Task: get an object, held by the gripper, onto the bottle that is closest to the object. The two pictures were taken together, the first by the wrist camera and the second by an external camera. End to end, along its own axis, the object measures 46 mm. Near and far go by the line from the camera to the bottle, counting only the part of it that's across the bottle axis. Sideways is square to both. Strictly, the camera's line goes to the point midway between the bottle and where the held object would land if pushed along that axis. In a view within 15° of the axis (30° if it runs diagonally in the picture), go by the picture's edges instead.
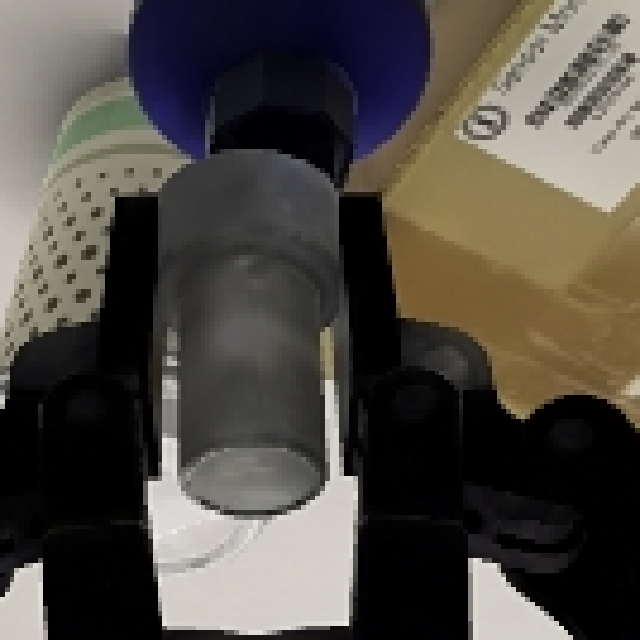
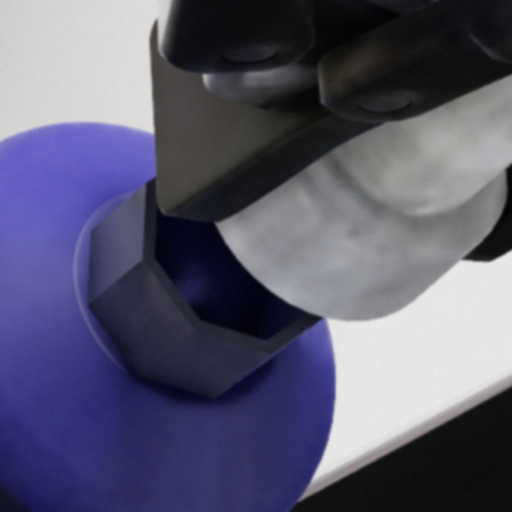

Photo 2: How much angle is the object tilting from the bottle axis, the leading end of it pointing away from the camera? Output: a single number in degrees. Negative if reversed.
1
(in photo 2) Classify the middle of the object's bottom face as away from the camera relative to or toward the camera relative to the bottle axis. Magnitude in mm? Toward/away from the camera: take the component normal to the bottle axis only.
away, 5 mm
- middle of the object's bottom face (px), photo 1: (247, 217)
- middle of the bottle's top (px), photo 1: (280, 160)
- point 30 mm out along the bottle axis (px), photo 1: (283, 314)
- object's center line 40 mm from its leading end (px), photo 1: (252, 445)
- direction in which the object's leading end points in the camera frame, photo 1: [-0.10, -0.76, 0.64]
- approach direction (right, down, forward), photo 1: [-0.09, -0.76, 0.64]
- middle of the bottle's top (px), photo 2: (236, 249)
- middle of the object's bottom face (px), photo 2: (320, 194)
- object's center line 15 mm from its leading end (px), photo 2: (396, 132)
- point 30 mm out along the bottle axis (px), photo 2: (388, 124)
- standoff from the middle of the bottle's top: 9 mm
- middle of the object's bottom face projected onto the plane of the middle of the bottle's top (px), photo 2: (274, 232)
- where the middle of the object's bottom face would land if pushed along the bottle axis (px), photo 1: (248, 172)
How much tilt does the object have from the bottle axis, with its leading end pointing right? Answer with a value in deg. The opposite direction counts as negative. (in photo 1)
-1
